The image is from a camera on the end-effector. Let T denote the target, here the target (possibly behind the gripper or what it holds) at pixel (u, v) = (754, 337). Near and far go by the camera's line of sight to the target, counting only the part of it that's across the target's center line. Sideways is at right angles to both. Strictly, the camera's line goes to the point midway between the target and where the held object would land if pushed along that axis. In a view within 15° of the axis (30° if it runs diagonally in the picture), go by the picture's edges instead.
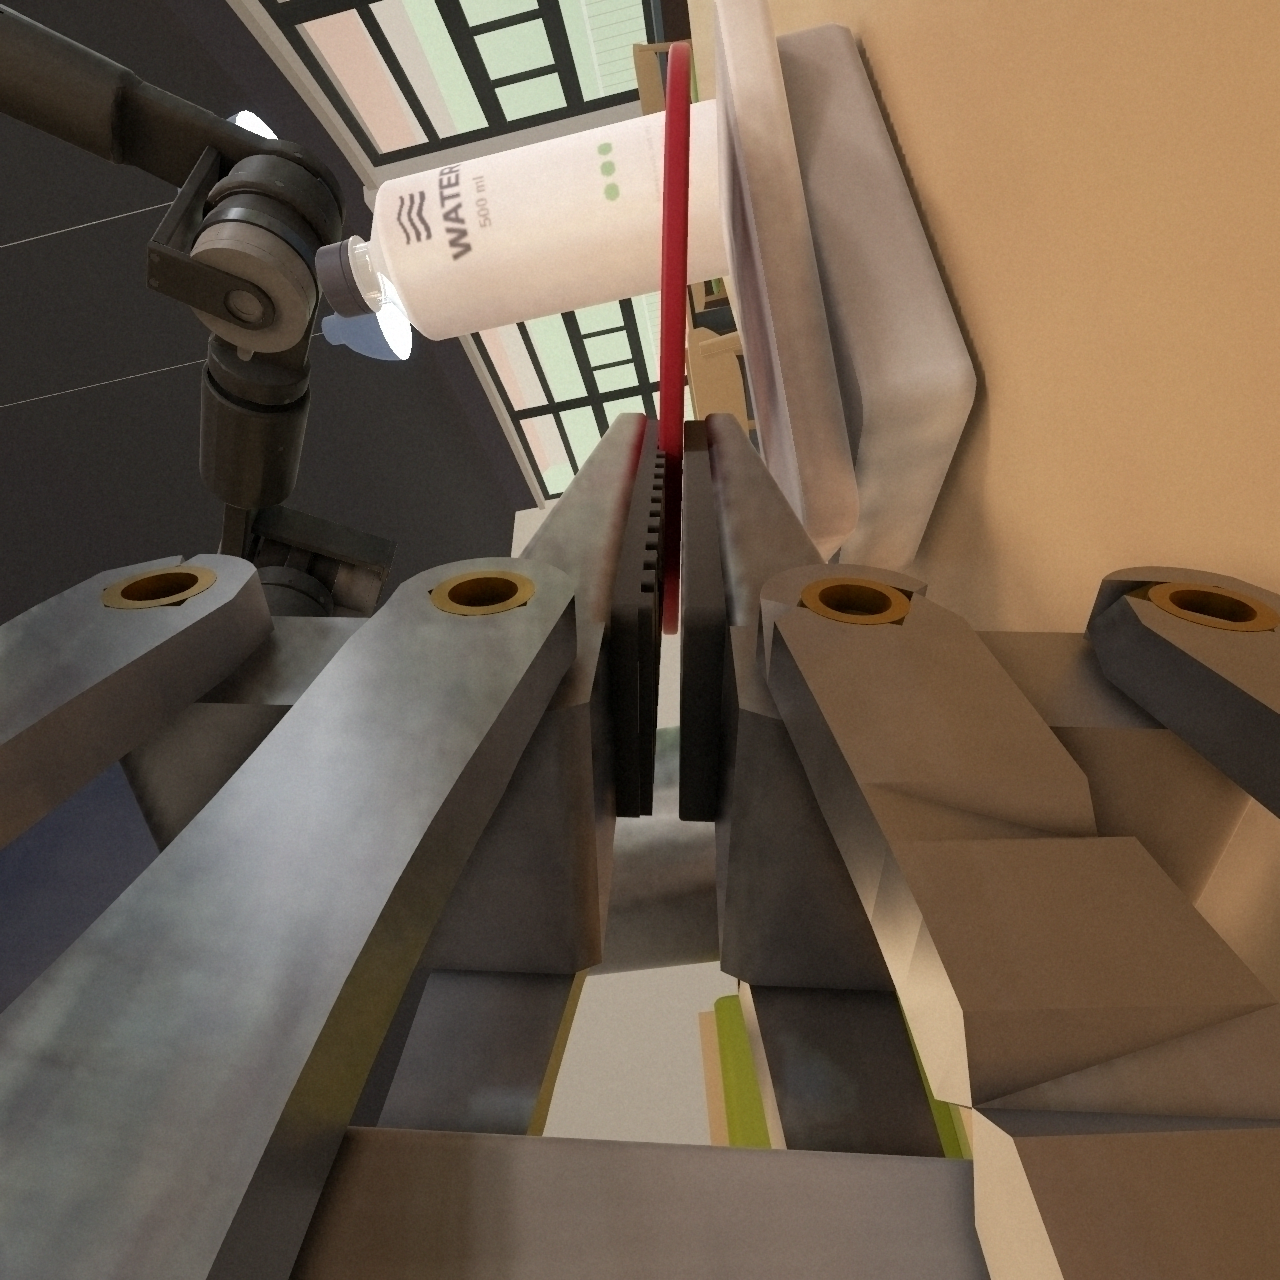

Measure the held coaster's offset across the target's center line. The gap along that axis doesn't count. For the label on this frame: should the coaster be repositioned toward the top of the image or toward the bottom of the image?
Top
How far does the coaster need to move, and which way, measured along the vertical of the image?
4 mm toward the top
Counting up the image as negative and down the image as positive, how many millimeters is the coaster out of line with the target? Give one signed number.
+4 mm
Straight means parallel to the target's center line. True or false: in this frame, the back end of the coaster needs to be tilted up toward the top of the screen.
False
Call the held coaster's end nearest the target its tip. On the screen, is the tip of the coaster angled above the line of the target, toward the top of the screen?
No
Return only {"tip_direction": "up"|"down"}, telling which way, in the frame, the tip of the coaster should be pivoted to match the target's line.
{"tip_direction": "up"}
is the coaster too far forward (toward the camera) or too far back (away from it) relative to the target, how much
too far forward, 20 mm
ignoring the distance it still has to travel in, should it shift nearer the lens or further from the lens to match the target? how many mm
further from the lens, 20 mm
